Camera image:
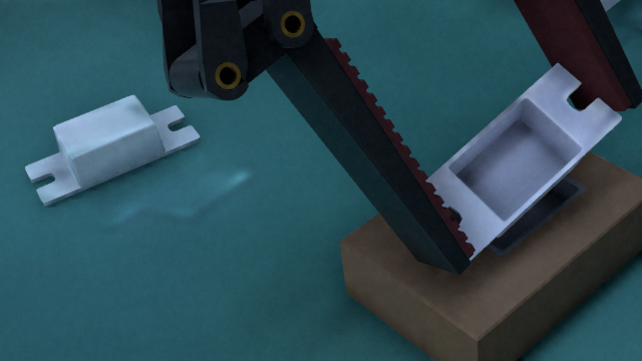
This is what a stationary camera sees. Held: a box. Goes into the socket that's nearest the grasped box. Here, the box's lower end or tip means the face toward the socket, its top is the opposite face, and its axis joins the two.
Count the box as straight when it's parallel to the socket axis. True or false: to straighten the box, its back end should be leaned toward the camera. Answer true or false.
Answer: false
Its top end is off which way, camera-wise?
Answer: Toward the camera.
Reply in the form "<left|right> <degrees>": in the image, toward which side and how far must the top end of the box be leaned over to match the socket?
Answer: left 8
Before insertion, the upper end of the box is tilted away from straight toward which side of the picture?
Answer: Right
